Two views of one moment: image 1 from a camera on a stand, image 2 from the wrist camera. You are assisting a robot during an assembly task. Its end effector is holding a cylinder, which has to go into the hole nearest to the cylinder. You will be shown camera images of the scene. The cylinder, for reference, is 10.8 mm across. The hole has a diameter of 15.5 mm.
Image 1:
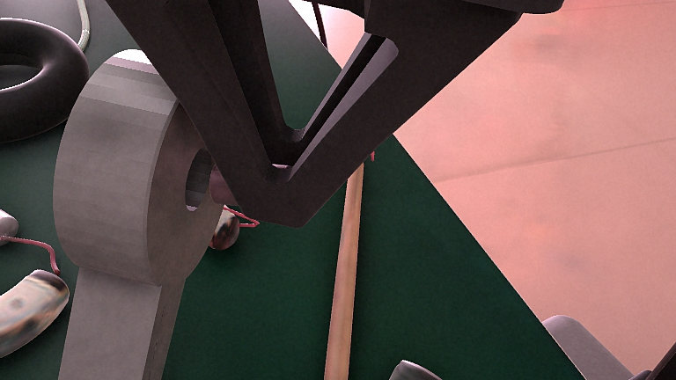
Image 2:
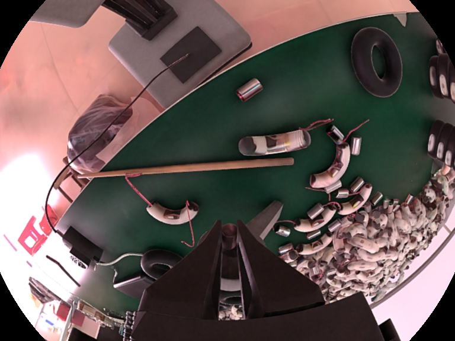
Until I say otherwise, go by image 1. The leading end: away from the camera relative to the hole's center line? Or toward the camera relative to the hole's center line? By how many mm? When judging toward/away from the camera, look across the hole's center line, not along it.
away, 4 mm
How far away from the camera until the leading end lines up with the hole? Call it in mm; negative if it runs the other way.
-4
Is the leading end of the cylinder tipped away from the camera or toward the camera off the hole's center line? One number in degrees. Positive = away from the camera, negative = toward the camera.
+4.3
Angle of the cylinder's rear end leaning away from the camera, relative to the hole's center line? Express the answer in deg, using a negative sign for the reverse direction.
-4.3
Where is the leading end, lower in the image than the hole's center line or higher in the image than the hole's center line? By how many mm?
0 mm
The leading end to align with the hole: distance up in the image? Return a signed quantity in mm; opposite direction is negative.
0
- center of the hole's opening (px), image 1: [198, 178]
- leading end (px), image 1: [217, 181]
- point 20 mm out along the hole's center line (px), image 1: [280, 197]
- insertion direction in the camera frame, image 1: [-0.97, -0.22, 0.11]
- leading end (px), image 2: [228, 243]
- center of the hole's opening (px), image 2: [232, 248]
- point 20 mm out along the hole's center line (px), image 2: [235, 231]
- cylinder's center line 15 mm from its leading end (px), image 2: [229, 232]
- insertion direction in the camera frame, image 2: [-0.08, 0.89, 0.46]
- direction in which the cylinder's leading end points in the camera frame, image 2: [-0.05, 0.81, 0.58]
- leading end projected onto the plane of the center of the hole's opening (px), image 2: [228, 246]
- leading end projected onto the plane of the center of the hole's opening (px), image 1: [204, 178]
